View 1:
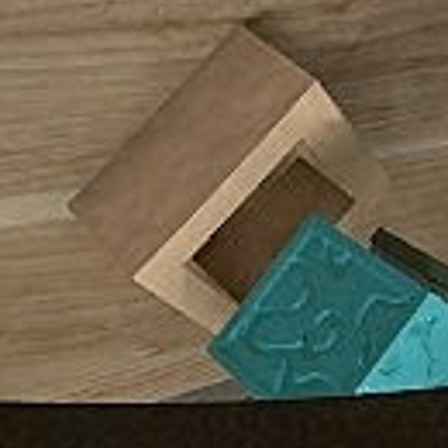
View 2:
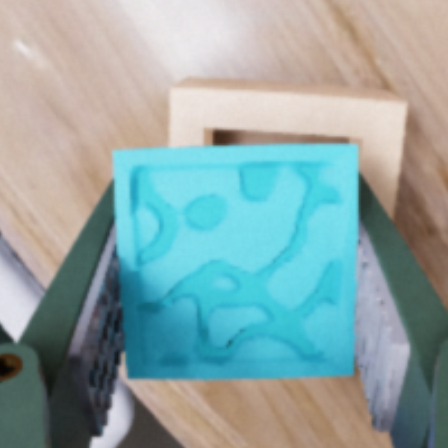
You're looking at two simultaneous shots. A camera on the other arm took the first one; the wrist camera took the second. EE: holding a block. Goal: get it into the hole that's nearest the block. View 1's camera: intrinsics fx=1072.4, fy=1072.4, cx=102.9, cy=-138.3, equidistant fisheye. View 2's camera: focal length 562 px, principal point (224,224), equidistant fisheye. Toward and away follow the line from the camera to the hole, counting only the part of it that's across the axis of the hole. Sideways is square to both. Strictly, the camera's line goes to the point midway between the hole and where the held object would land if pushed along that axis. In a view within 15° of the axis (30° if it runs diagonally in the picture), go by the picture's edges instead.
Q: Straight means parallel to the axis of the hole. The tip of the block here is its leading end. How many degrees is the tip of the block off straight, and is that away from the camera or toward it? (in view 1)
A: 12.0°, away from the camera

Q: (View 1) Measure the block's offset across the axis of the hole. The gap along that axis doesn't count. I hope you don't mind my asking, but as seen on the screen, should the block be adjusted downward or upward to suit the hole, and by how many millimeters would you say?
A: Upward, 12.2 mm

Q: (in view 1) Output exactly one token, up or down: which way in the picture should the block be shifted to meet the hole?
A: up

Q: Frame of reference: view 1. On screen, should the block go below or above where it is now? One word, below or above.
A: above

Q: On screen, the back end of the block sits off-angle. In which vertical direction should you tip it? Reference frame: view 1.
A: Down

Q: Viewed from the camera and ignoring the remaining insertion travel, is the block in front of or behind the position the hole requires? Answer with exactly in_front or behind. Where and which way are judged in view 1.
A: in_front

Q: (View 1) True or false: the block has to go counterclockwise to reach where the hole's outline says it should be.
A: False.
